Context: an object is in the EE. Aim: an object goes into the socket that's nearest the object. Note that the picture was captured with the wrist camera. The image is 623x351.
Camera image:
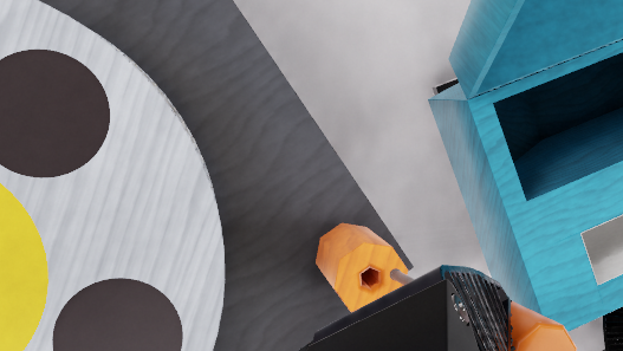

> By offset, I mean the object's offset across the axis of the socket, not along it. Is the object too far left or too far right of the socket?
right
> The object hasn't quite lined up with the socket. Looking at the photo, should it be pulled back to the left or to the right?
It should be pulled back to the left.
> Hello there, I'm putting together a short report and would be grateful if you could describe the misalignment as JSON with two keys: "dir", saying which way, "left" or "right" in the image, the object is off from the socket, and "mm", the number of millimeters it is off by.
{"dir": "right", "mm": 4}
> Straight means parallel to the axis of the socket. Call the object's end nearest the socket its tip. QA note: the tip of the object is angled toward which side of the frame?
Left
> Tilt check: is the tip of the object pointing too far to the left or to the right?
left
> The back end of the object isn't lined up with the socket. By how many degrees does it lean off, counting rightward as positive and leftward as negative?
+5°
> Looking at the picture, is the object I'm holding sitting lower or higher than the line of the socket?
higher
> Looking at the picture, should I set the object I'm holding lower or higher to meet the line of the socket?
lower
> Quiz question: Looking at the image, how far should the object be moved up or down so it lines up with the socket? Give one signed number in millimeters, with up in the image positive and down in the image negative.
-4 mm
